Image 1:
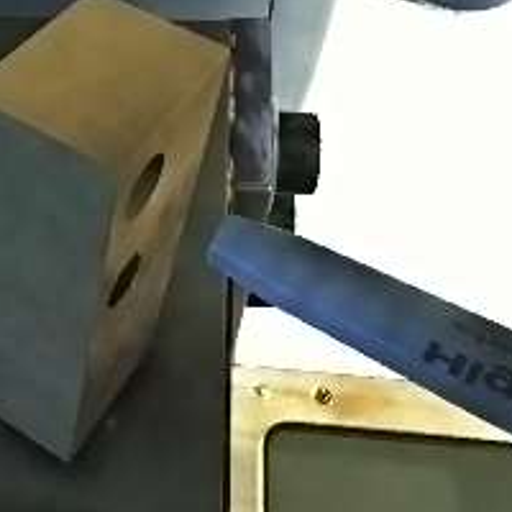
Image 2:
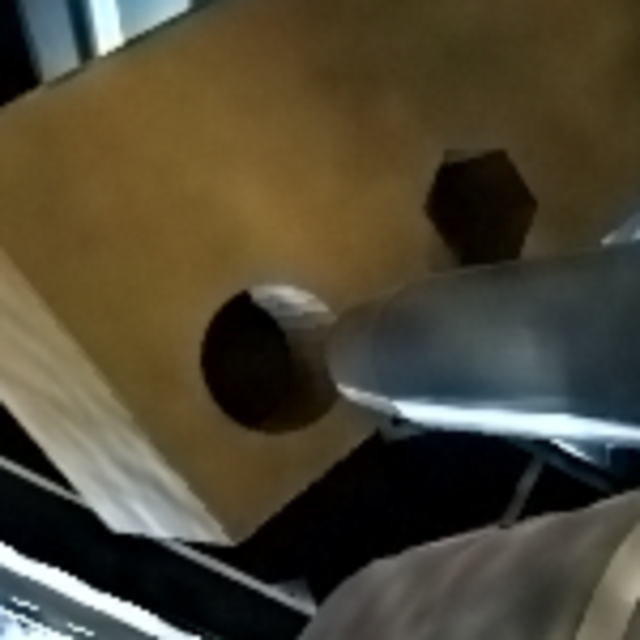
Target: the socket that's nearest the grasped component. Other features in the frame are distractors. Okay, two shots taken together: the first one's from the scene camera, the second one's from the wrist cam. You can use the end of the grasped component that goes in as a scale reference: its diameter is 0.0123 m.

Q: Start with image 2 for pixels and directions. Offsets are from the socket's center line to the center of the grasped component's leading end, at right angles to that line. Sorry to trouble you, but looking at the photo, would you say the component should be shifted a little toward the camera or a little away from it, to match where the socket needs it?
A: toward

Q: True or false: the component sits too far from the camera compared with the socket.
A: True

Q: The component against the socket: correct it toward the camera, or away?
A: toward the camera

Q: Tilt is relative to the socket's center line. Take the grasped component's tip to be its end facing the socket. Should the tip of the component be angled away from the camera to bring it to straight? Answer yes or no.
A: no

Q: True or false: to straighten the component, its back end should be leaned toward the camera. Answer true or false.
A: false

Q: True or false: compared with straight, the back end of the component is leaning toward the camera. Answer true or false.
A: true
